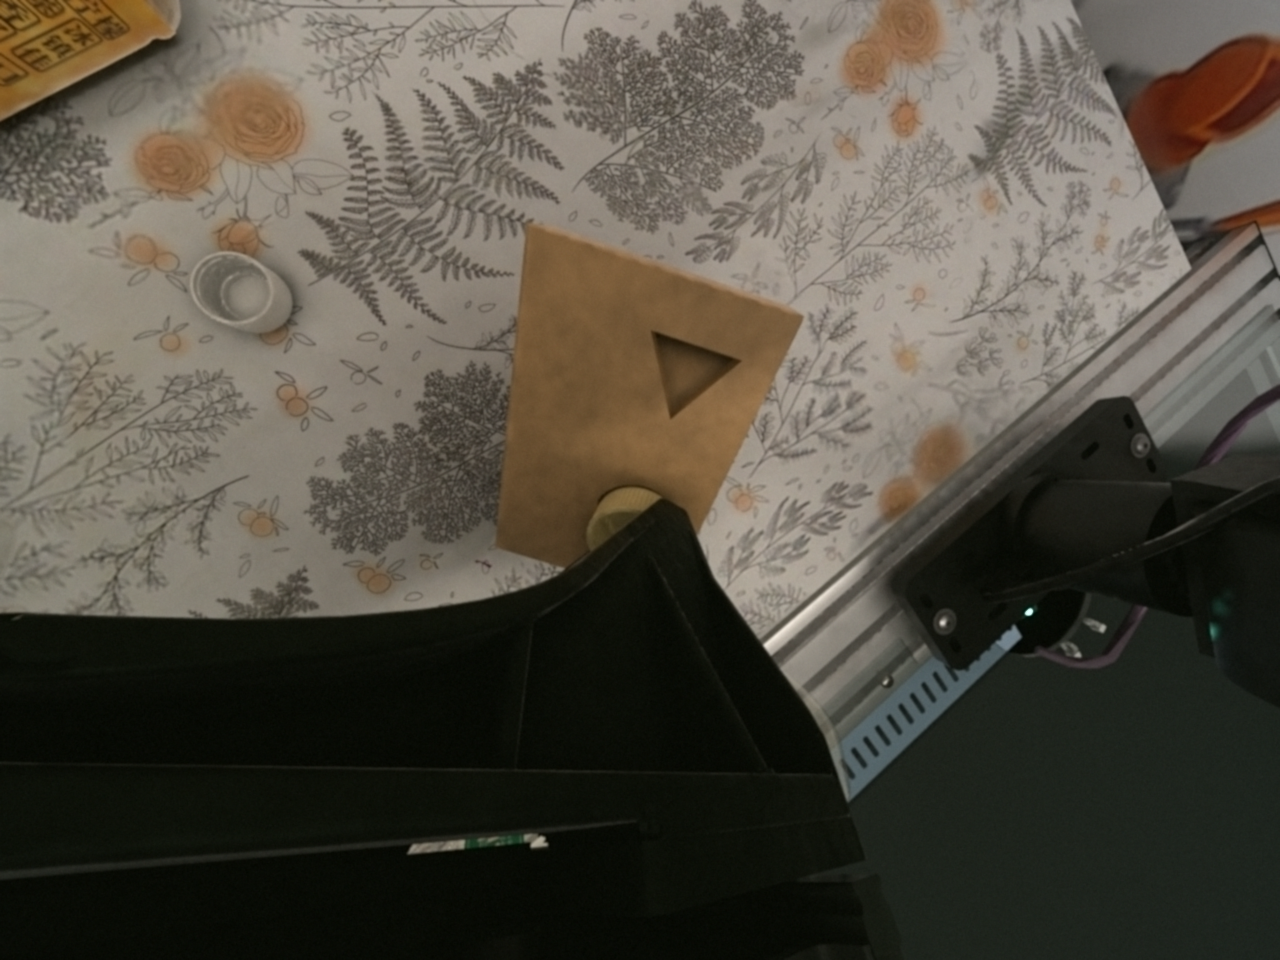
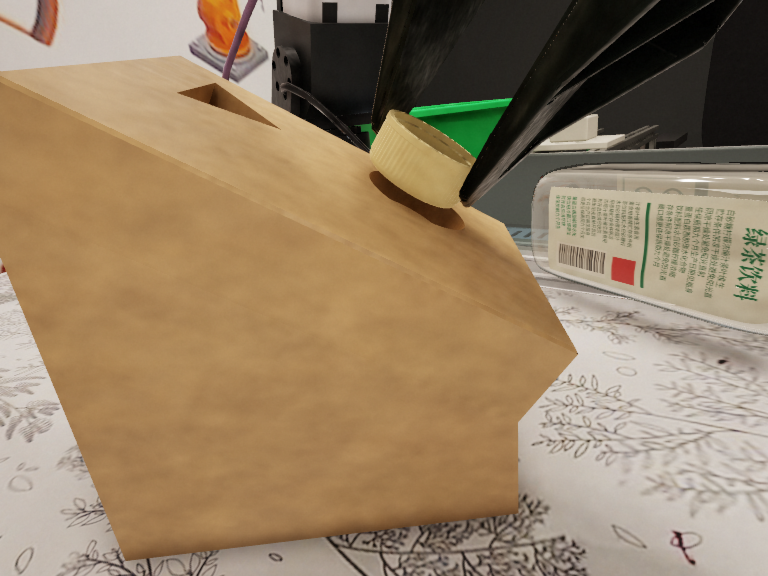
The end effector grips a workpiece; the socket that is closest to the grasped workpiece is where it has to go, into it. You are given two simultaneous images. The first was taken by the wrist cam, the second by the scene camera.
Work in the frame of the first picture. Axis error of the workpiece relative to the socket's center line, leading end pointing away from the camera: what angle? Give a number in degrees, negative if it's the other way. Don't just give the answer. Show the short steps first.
If it were straight, the workpiece would be seen about 38° from end-on
It's seen about 40° from end-on
Its rear end leans 40 - 38 = 2° farther from the camera, so its leading end points closer to the camera
Final answer: -2

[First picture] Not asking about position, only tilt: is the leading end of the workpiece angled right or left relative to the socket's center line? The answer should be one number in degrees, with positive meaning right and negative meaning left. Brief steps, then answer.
Leading end at [637, 519]
10 mm back along its center line: [632, 537]
If it were straight, that would be at [633, 536]
The difference has a component of 1.5 px left
At about 2.92 px/mm, that's 1.5 / 2.92 = 0.5 mm
Its rear end leans asin(0.5 / 10) = 3° that way, so its leading end points right
Final answer: 3

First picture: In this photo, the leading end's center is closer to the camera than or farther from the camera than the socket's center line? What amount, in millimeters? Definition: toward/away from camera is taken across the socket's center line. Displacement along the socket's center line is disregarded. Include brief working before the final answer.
The first picture: leading end at [637, 519], socket at [634, 520]
The second picture: leading end at [411, 180], socket at [417, 199]
Let g be the gap along the axis, d the offset away from the first picture's camera, and s the offset to the right in the first picture
s ≈ 1.1 mm
In the first picture it looks -0.7 mm out along the axis: 0.62 g + 0.78 d = -0.7
In the second picture it looks 3.9 mm out along the axis: 0.97 g + 0.07 d + 0.24 s = 3.9
Solving: g = 4.0 mm, d = -4.1 mm
Final answer: 4.1 mm closer
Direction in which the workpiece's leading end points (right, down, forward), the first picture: [0.18, -0.54, 0.82]
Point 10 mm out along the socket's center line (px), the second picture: [434, 169]
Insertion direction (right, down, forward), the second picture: [-0.45, 0.78, 0.43]
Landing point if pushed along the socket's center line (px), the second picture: [405, 192]
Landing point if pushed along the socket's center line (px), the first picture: [638, 512]
